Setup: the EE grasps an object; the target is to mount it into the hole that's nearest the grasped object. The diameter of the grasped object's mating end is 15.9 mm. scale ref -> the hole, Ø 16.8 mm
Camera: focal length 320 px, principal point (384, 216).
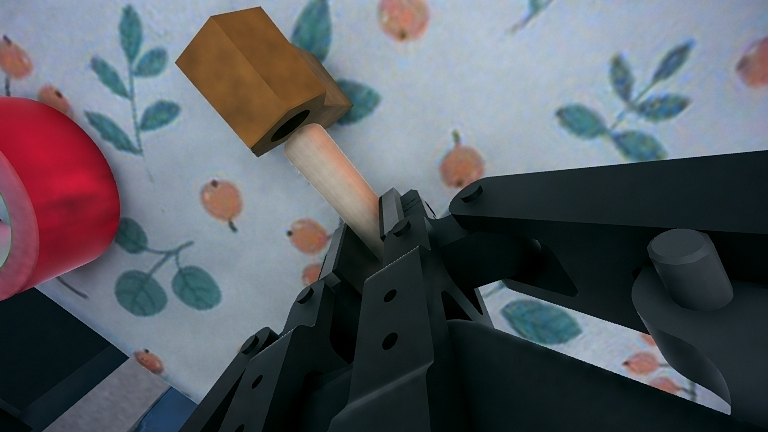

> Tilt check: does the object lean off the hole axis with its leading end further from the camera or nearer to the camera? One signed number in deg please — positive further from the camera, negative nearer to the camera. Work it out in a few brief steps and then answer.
If it were straight, the object would be seen about 79° from end-on
It's seen about 87° from end-on
Its back end leans 87 - 79 = 8° further from the camera, so its leading end points nearer to the camera
Final answer: -8
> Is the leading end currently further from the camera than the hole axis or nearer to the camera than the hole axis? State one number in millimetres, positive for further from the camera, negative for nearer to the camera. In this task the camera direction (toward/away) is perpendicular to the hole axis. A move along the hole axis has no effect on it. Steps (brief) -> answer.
Leading end at (295, 131), hole at (290, 126)
Gap along the axis ≈ 2.8 mm
Pushed straight in, it lands at (289, 125)
Its miss has a component of 1.1 px nearer to the camera
Scale that way ≈ 0.67 px/mm
Offset = 1.1 / 0.67 = 1.6 mm
Final answer: -1.6
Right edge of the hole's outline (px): (309, 110)
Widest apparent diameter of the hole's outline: 50 px
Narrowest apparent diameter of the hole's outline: 11 px
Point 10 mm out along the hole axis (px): (310, 149)
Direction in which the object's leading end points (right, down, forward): [-0.61, -0.73, -0.30]
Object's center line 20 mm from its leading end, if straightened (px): (334, 178)
